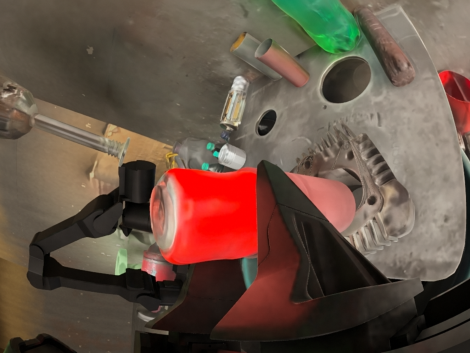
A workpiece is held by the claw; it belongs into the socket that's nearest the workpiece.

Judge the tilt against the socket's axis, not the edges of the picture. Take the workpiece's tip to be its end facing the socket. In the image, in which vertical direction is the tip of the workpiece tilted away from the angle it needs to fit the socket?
Up
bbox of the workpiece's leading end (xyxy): [308, 180, 355, 234]
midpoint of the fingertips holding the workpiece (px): [238, 196]

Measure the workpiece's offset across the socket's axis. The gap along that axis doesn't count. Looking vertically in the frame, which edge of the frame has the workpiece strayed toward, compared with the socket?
The bottom edge
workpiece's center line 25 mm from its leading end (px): [316, 208]
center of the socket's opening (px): [337, 193]
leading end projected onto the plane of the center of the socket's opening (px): [334, 208]
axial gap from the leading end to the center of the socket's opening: 8 mm
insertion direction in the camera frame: [0.79, 0.28, 0.54]
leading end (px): [330, 207]

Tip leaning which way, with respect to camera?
Away from the camera.

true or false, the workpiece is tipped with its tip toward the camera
false
